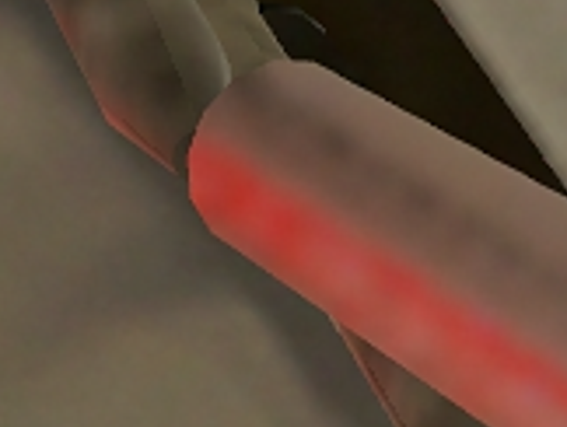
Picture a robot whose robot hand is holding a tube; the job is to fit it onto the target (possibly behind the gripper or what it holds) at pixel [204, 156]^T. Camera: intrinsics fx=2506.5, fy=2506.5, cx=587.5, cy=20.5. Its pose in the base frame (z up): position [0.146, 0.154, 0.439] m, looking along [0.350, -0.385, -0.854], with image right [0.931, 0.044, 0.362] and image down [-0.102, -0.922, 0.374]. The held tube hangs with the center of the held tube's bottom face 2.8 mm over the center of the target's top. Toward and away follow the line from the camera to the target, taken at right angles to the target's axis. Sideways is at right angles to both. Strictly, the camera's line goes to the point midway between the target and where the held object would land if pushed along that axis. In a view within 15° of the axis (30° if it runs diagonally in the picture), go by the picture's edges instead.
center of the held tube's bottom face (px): (278, 156)
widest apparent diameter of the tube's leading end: 202 px
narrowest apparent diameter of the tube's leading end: 166 px
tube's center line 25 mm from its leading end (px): (496, 289)
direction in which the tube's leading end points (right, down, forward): [-0.56, -0.24, 0.80]
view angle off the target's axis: 29 degrees
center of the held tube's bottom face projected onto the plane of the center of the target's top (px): (267, 137)
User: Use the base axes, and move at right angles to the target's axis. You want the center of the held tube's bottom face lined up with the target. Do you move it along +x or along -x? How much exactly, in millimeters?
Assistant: -x, 4.0 mm
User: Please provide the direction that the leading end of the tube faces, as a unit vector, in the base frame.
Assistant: [-0.21, -0.11, -0.97]
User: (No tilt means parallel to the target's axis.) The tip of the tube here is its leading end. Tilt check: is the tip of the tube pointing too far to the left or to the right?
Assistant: left
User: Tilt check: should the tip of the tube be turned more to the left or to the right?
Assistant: right
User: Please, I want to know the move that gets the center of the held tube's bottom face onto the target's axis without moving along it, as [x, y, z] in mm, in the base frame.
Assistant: [-4.0, -0.8, 0.0]
